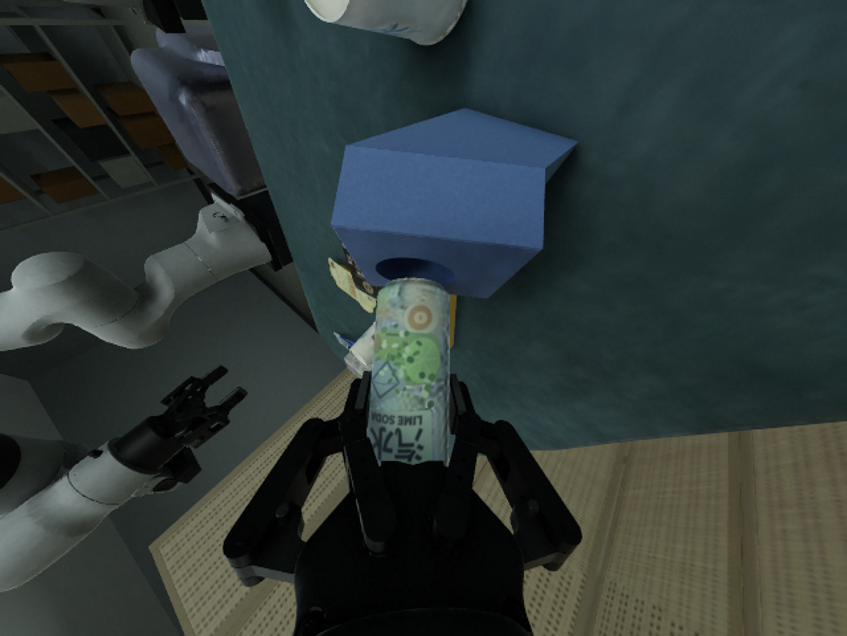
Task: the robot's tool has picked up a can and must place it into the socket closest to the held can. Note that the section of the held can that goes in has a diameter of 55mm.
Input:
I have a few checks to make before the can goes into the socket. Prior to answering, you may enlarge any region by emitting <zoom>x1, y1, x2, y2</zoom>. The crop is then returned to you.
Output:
<zoom>250, 210, 550, 510</zoom>
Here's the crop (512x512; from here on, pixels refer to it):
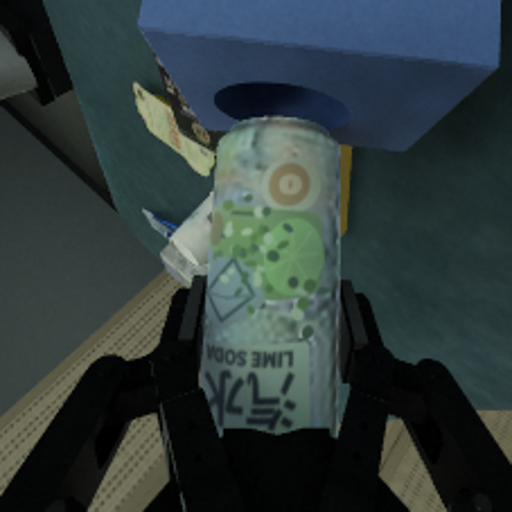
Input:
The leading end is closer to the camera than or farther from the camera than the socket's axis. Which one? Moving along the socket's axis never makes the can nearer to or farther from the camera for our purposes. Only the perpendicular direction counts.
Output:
Farther
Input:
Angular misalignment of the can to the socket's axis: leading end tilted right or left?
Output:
Left
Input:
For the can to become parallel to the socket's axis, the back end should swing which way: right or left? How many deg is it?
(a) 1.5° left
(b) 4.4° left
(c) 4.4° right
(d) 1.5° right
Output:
b
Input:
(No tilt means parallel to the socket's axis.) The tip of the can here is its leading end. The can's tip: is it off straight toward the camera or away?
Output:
Away, by 2.2°.
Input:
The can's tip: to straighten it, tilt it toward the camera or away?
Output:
Toward, by 2.2°.
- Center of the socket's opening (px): (282, 111)
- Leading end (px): (280, 132)
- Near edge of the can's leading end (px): (282, 114)
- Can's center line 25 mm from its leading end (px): (278, 187)
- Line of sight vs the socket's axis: 70.3°
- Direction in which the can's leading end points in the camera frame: [0.03, -0.98, 0.21]
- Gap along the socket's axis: 0.0042 m
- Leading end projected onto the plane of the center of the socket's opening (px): (281, 124)
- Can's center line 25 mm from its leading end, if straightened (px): (273, 187)
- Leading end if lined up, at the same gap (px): (280, 120)
